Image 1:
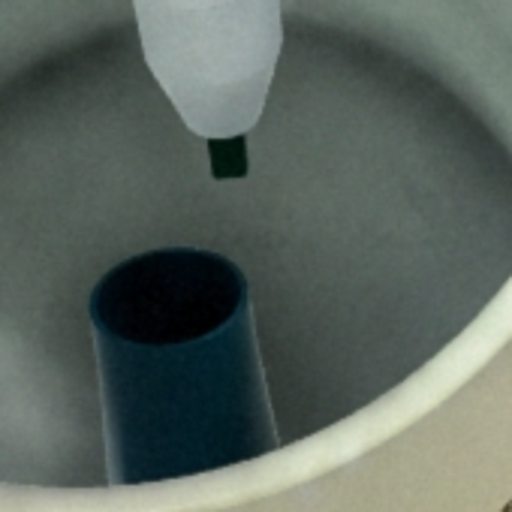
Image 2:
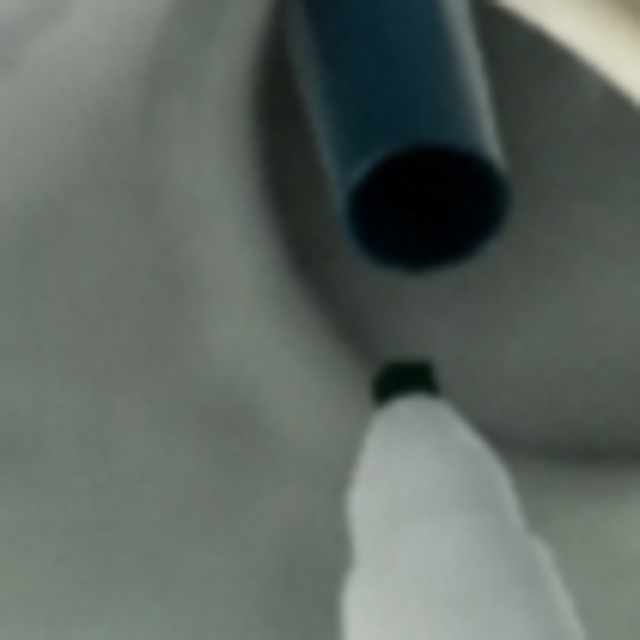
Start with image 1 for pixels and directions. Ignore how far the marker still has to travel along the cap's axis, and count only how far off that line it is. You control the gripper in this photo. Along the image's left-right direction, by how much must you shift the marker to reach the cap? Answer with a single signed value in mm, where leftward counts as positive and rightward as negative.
+7 mm
